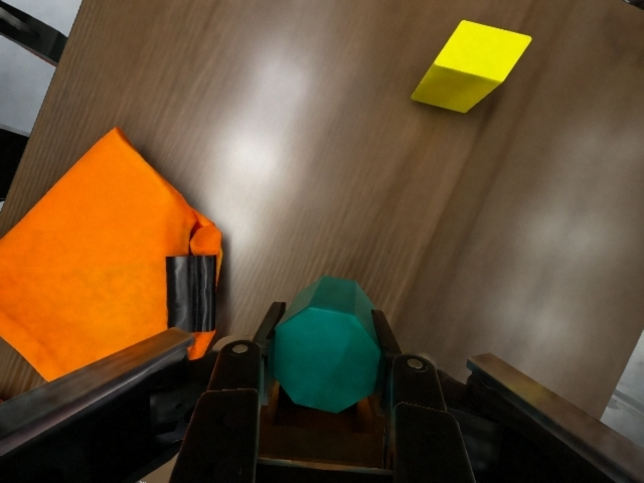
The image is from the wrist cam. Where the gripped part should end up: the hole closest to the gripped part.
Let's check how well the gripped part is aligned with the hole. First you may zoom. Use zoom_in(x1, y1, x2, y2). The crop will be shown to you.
zoom_in(180, 183, 480, 483)
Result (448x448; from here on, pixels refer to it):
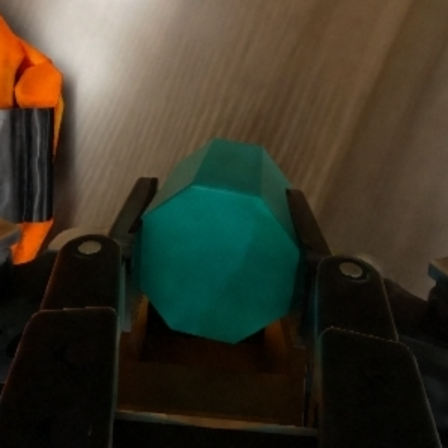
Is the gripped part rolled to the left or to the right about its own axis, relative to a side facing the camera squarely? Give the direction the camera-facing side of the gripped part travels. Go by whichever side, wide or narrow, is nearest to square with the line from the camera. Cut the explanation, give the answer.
left
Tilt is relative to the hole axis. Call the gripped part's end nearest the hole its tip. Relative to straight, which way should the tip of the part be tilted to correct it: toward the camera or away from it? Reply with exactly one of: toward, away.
toward
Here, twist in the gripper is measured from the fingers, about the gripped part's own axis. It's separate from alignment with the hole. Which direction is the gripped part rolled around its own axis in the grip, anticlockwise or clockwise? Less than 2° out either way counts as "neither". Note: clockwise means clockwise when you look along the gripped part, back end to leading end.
clockwise
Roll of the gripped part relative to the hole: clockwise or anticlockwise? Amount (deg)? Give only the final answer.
clockwise, 7°
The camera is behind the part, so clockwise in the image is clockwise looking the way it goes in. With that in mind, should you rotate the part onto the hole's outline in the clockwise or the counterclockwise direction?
Rotate it in the counterclockwise direction.
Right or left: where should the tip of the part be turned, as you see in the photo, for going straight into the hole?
right
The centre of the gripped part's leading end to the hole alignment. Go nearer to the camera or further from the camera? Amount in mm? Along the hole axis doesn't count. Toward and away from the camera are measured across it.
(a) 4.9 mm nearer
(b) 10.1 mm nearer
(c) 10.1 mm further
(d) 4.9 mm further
d
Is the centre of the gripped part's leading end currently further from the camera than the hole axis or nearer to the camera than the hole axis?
nearer
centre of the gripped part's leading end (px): [213, 286]
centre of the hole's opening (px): [209, 314]
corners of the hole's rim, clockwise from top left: [151, 271], [269, 282], [293, 375], [122, 359]
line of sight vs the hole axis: 59°
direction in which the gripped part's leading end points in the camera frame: [-0.14, 0.98, 0.16]
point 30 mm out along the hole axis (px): [218, 214]
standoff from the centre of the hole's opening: 11.2 mm
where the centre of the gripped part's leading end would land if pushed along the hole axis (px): [209, 324]
